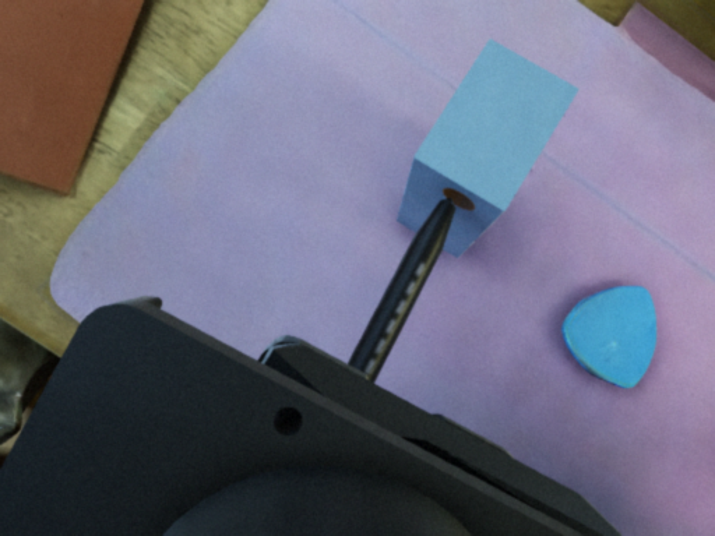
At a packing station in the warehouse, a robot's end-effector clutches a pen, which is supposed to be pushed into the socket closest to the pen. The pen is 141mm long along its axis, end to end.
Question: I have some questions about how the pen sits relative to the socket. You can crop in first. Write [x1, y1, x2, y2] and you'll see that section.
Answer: [370, 170, 520, 320]
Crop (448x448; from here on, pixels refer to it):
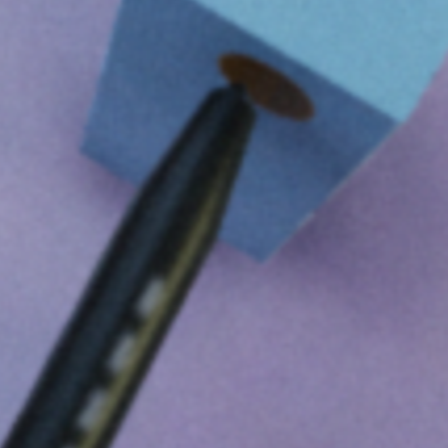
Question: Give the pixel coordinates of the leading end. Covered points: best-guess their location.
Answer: (244, 81)
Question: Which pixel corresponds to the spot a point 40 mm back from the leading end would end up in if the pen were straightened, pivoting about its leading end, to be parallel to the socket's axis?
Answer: (52, 388)
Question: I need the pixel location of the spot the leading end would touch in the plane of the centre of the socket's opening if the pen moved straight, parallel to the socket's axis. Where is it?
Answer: (250, 70)
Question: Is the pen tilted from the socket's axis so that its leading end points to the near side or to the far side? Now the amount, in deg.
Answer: near side, 3°
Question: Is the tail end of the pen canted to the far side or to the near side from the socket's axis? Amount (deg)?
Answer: far side, 3°
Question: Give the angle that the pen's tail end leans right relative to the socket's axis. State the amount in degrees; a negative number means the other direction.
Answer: 5
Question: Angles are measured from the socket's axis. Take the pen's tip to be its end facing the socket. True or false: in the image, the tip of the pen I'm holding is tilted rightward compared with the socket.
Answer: False
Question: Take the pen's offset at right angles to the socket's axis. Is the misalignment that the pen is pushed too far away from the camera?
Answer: No
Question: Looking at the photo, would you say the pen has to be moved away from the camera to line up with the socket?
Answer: Yes
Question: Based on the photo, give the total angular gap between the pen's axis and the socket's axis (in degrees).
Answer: 6°
